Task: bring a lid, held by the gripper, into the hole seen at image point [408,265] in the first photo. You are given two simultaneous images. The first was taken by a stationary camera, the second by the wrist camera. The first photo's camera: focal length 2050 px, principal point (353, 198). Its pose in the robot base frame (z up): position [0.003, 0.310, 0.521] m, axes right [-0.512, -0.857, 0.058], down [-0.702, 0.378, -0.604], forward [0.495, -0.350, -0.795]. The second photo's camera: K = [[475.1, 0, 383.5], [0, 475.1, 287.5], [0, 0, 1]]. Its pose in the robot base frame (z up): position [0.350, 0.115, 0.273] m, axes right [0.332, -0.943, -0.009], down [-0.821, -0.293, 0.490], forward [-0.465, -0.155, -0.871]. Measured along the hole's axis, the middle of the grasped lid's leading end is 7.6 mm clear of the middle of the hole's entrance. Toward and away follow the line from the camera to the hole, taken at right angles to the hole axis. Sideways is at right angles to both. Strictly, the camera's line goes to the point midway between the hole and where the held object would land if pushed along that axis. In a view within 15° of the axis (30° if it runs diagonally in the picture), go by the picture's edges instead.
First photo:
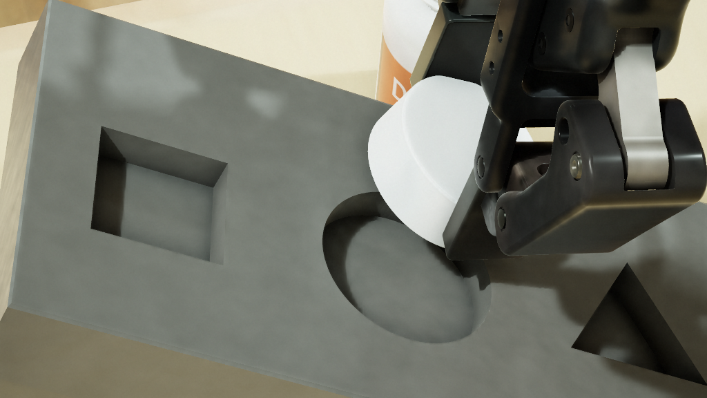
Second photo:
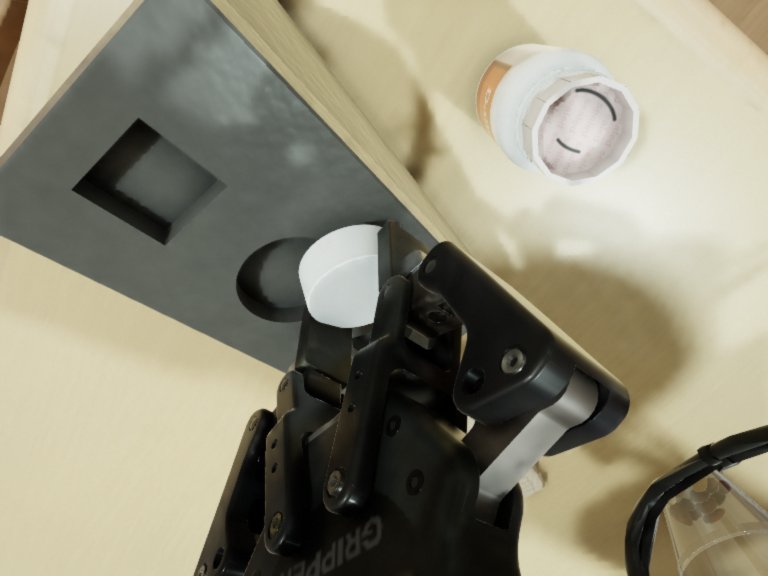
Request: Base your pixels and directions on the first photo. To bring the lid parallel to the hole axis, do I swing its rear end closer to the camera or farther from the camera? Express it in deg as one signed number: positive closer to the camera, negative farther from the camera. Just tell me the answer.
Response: 0
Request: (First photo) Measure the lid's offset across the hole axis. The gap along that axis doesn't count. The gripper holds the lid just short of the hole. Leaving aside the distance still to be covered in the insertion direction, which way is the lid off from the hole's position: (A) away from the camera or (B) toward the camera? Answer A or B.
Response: A
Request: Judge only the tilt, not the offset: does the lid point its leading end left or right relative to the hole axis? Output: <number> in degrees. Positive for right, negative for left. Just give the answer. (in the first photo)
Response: -9
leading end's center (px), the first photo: (438, 179)
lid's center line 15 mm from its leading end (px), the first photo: (470, 148)
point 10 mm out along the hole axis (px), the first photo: (425, 242)
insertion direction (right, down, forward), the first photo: [-0.41, 0.61, 0.68]
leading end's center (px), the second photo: (351, 264)
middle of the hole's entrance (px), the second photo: (294, 282)
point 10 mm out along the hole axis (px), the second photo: (297, 298)
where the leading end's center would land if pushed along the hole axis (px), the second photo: (347, 253)
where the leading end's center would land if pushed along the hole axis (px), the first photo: (425, 196)
